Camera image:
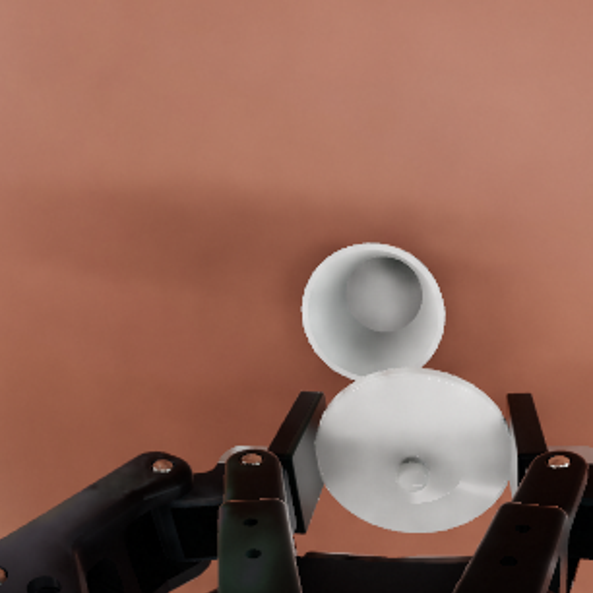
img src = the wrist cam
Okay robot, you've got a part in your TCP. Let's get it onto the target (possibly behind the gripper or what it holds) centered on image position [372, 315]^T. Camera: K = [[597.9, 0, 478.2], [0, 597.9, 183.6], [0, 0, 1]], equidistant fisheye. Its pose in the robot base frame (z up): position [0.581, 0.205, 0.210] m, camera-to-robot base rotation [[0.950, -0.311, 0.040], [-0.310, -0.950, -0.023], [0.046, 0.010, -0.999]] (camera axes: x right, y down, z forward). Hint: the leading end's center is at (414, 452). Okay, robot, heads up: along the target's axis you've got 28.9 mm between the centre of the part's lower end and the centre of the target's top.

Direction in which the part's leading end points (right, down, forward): [-0.06, -0.15, 0.99]
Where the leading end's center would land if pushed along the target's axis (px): (419, 411)

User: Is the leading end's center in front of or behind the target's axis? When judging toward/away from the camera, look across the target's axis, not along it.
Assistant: Behind

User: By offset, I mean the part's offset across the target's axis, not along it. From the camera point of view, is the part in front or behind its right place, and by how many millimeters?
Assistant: Behind, 25.3 mm

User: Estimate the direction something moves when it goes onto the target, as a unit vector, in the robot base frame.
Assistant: [0.00, 0.00, -1.00]

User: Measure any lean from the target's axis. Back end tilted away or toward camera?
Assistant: away

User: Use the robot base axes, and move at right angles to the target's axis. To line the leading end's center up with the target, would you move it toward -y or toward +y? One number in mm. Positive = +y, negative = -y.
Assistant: 33.1

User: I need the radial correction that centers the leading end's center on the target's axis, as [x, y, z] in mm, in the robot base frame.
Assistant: [-3.2, 33.1, 0.0]
